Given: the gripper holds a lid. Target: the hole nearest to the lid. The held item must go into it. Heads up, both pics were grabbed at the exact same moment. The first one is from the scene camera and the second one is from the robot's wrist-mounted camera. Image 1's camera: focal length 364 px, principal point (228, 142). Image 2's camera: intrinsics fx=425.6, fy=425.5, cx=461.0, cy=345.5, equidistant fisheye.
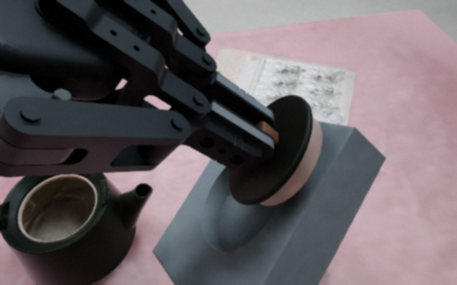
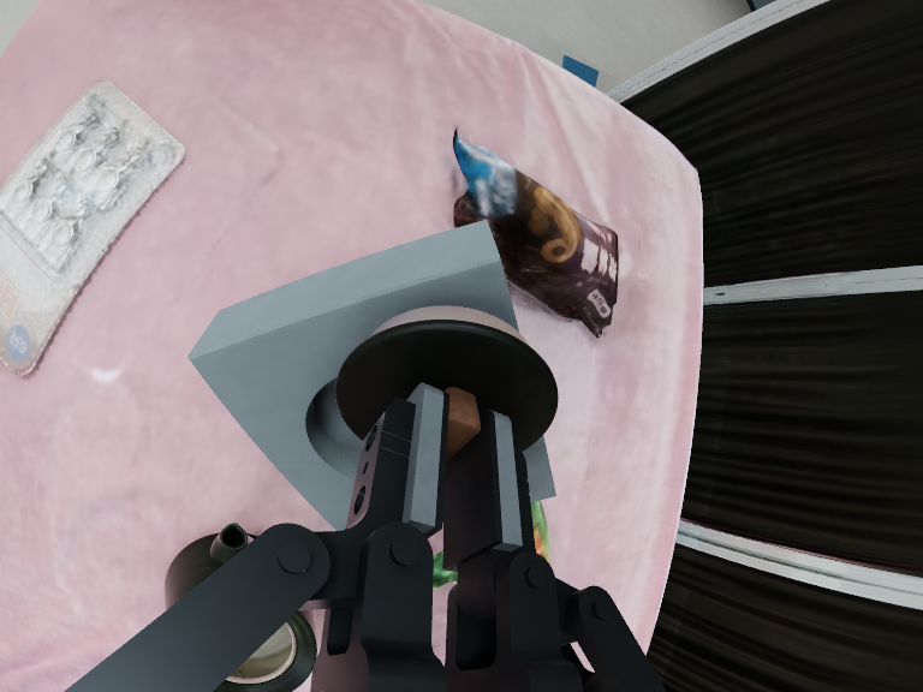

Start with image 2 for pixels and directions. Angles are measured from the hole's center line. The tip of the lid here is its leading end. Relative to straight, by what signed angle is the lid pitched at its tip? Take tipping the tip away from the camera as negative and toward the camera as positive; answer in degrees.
+6.7°
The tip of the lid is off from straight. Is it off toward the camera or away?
toward
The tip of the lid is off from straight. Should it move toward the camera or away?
away
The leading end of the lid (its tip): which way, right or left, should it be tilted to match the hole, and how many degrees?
Left, 4.2°
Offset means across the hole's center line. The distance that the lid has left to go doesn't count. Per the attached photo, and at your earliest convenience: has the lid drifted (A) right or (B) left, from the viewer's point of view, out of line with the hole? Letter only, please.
A
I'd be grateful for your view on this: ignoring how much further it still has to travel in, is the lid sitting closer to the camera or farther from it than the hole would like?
closer
